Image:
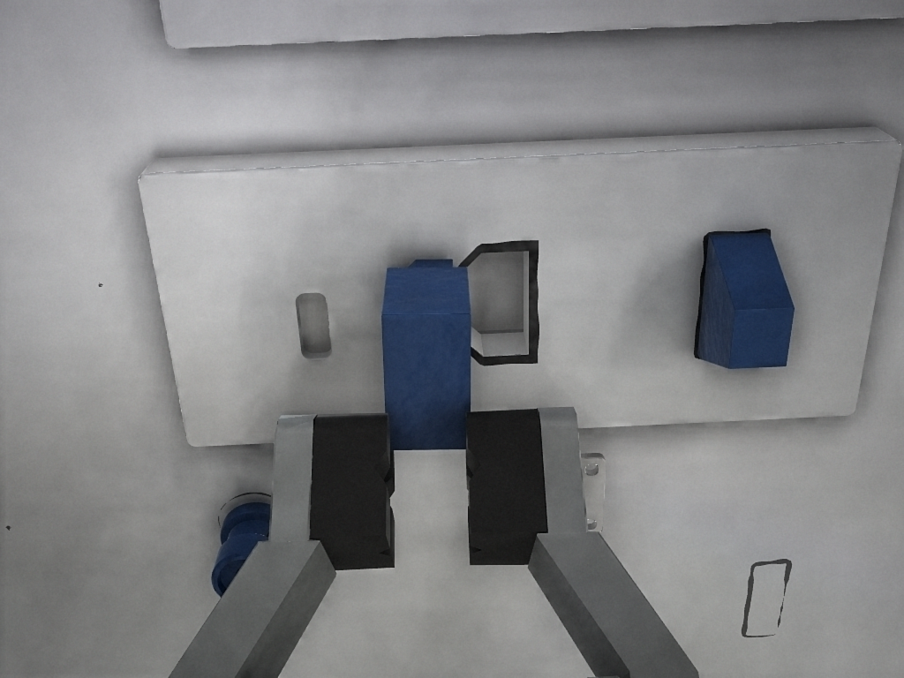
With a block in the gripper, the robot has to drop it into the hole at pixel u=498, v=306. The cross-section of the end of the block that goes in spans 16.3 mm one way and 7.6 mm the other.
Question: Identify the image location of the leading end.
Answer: x=428, y=307
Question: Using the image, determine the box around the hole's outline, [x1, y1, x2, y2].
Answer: [466, 251, 529, 357]
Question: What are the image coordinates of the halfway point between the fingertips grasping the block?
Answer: x=428, y=416
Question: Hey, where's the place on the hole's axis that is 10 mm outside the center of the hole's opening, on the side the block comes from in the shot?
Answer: x=503, y=335
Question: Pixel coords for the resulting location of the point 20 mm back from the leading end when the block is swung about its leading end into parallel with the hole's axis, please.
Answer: x=430, y=369
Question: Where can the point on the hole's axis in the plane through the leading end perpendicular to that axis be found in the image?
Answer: x=498, y=309
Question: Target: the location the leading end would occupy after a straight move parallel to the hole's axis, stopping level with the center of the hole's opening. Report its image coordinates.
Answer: x=428, y=304
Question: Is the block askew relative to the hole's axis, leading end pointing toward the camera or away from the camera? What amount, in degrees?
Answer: Away, 1°
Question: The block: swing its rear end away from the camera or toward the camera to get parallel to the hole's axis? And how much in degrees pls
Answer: Away, 1°
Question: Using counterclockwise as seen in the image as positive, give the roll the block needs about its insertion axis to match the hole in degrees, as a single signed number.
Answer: 2
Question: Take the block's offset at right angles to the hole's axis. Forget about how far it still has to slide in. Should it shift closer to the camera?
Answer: No
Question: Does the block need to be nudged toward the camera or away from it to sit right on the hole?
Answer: Away from it
